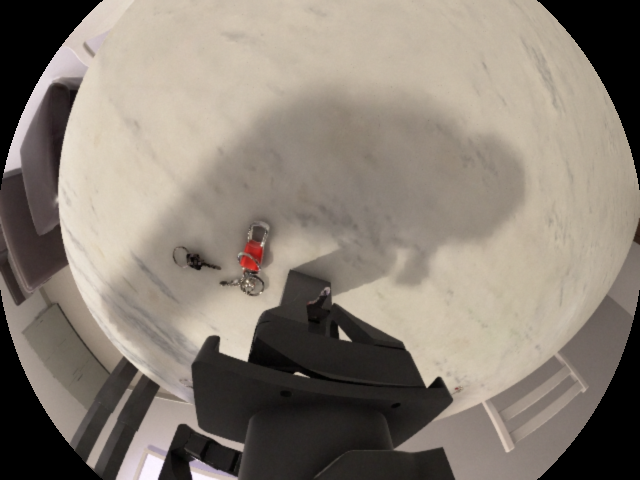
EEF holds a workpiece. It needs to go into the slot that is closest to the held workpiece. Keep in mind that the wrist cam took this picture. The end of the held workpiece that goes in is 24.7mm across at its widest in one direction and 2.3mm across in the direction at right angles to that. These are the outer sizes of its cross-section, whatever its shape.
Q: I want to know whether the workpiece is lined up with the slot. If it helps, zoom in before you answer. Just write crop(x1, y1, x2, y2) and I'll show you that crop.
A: crop(250, 240, 360, 350)
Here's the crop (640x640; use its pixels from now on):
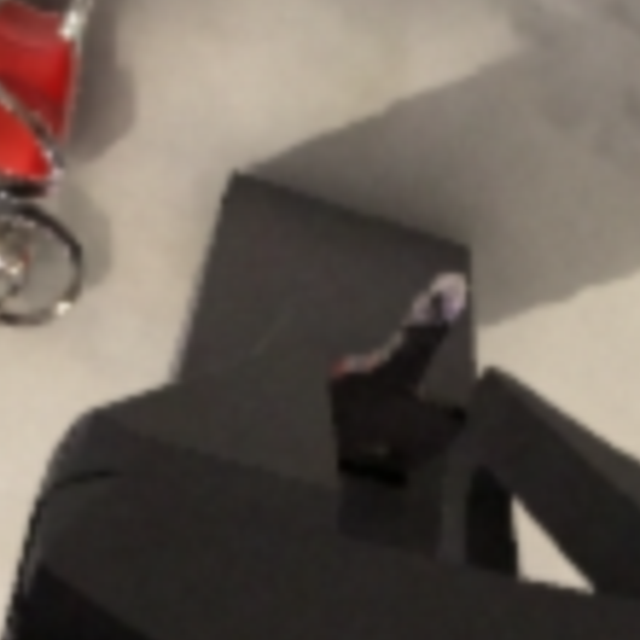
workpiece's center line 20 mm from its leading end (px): (388, 388)
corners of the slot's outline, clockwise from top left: (234, 422), (408, 473), (408, 490), (231, 439)
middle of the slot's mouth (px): (321, 457)
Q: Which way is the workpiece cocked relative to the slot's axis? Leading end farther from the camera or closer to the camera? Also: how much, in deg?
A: 21° farther
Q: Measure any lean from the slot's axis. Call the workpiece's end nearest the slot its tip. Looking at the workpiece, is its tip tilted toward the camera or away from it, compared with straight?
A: away
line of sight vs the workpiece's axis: 30°
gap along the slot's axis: 2.4 mm
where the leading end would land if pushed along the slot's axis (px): (339, 464)
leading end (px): (345, 452)
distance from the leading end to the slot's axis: 2.7 mm
